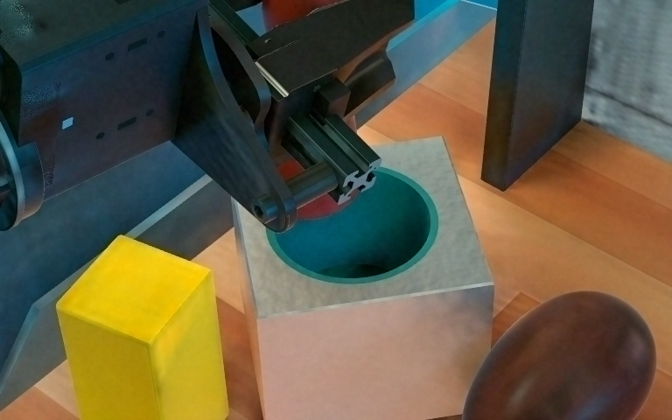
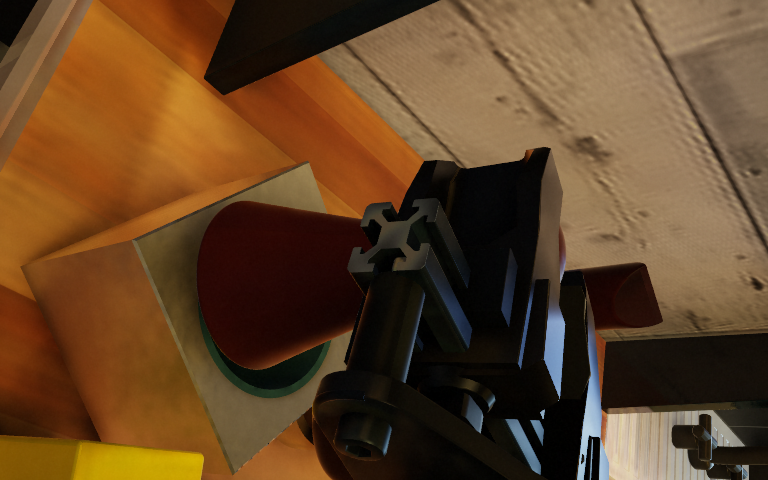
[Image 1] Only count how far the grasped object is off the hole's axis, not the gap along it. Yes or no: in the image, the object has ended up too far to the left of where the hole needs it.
Yes
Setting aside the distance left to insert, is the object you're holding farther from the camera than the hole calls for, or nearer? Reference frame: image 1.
Farther
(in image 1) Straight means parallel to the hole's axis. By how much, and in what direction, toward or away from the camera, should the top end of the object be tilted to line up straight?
3° away from the camera
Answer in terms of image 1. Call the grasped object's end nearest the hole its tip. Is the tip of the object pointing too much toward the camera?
No
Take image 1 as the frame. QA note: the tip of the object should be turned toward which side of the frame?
Right
